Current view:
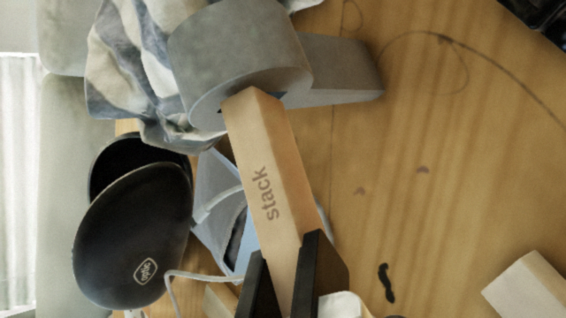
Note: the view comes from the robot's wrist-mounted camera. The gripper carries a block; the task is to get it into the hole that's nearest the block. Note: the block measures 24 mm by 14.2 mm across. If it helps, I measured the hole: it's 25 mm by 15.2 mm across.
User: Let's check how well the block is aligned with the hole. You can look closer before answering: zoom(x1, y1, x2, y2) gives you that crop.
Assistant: zoom(150, 0, 450, 300)
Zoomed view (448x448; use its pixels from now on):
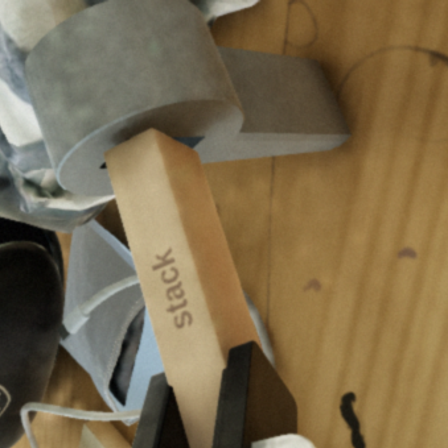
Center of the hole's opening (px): (153, 152)
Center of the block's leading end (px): (152, 151)
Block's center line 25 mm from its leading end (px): (180, 245)
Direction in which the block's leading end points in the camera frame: [-0.29, -0.92, 0.26]
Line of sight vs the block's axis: 67°
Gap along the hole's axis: 3.2 mm
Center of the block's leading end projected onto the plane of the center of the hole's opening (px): (147, 140)
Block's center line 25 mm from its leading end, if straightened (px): (187, 244)
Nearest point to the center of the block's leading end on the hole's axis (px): (157, 163)
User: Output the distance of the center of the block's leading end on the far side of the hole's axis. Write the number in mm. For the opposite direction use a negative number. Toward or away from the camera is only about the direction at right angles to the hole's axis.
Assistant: -8.6
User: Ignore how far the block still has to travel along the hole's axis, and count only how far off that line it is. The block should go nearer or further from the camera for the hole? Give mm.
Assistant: Further, 8.6 mm.
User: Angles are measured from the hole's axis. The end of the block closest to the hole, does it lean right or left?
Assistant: It leans right.
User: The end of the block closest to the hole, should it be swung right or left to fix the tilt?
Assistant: It should be swung left.
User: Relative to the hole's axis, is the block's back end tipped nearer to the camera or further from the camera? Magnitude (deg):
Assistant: 1° nearer
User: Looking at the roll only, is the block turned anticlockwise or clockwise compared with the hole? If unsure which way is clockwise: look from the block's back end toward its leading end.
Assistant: Clockwise
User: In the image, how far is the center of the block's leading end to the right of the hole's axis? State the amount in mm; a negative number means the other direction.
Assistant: -0.1
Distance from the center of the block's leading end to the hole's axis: 8.6 mm
